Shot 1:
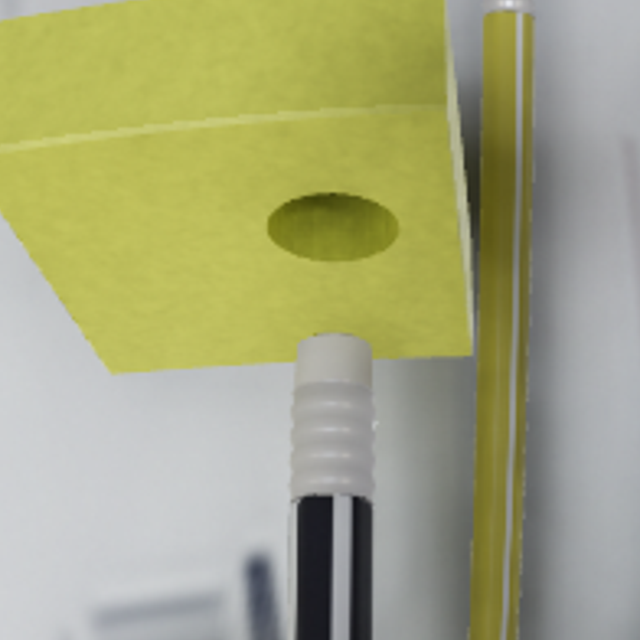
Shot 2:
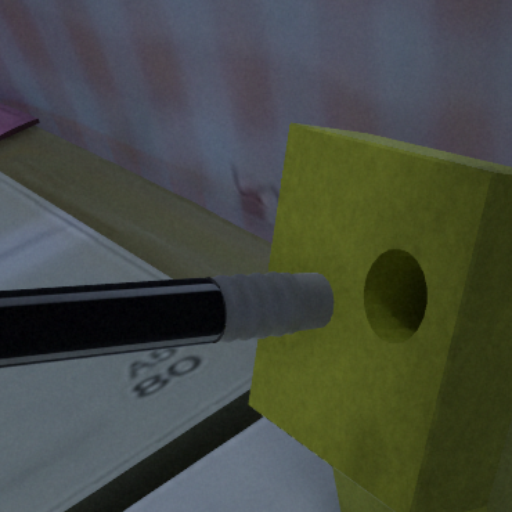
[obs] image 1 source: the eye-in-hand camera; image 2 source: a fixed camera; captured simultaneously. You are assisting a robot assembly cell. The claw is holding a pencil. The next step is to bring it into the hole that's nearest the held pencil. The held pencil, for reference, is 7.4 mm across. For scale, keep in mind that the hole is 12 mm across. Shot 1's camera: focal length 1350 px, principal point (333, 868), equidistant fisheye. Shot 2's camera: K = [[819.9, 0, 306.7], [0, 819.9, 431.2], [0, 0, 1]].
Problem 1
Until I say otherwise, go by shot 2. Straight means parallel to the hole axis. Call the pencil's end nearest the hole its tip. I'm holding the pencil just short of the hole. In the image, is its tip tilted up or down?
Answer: Up
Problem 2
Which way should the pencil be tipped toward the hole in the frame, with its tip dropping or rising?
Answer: dropping
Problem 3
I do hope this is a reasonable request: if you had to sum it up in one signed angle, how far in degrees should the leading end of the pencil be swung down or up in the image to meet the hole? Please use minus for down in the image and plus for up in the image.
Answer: -4°
